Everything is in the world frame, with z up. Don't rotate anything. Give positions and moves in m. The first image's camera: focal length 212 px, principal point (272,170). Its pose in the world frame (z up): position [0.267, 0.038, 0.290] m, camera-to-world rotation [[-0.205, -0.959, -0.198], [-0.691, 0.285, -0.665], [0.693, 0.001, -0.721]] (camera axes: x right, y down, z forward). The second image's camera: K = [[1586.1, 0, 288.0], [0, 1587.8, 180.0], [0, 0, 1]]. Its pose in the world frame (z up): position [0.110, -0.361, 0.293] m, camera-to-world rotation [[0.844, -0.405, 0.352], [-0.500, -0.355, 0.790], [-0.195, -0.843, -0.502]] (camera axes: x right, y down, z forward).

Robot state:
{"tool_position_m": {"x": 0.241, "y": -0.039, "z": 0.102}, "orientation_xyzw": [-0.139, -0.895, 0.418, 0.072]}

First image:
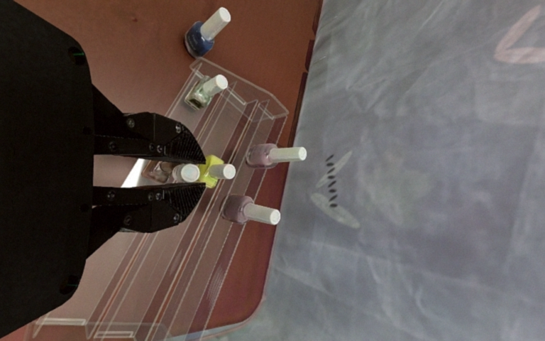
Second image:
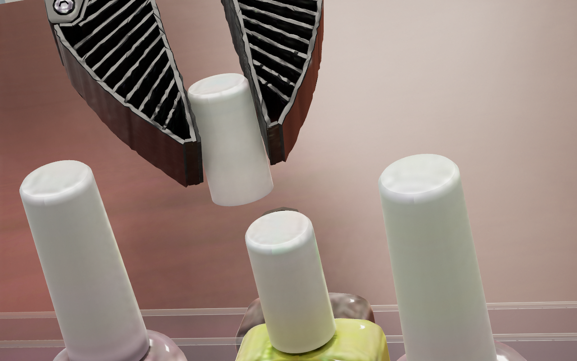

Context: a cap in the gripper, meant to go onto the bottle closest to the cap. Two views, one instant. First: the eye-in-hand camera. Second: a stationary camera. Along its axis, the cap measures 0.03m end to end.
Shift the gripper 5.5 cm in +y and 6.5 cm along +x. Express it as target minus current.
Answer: {"x": 0.065, "y": 0.055, "z": 0.000}
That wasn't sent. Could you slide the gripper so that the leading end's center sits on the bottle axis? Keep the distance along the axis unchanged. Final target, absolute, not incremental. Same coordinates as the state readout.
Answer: {"x": 0.248, "y": -0.040, "z": 0.102}
